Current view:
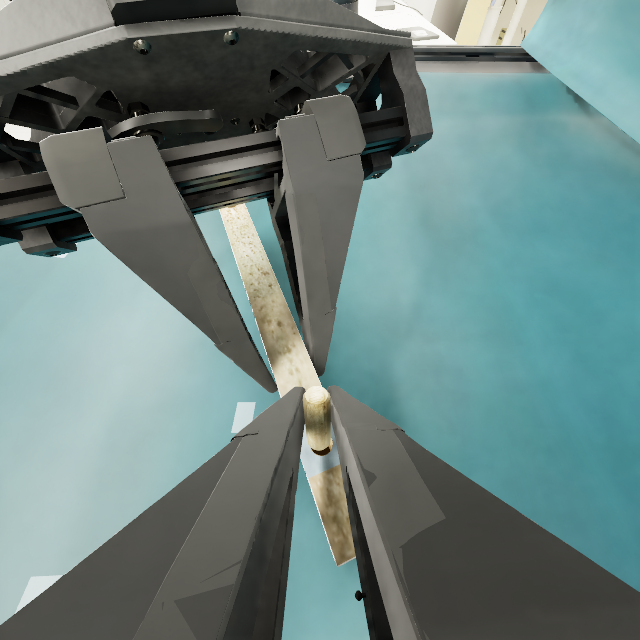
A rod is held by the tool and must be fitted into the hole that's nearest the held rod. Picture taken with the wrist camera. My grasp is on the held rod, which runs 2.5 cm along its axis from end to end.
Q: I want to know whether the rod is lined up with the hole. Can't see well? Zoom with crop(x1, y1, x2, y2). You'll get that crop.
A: crop(240, 370, 360, 490)
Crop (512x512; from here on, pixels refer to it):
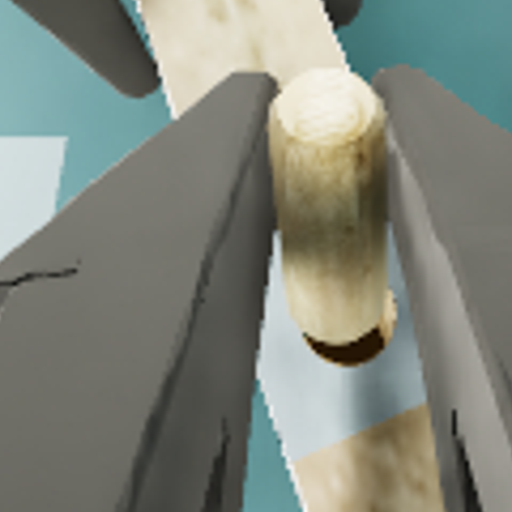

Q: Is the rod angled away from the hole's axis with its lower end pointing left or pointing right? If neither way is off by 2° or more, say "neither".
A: neither

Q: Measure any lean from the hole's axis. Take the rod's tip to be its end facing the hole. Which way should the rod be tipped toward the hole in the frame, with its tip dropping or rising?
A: rising

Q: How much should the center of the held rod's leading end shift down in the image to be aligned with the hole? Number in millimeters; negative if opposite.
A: 0

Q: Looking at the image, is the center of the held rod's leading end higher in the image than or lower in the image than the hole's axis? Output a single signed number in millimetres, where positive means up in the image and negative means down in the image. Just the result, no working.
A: 0

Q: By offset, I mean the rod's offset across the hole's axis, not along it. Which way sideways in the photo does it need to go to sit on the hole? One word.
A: right

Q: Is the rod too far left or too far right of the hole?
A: left
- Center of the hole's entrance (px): [347, 313]
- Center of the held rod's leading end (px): [336, 304]
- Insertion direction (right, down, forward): [0.00, 0.58, 0.81]
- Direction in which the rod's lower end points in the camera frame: [0.03, 0.79, 0.61]

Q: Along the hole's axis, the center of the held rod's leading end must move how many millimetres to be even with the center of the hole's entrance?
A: Hard to tell from nearly end-on: probably 0 to 12 mm. A side view would settle it.
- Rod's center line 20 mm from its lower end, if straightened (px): [334, 232]
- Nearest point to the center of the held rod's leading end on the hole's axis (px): [347, 299]
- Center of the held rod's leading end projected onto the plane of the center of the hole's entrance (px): [337, 318]
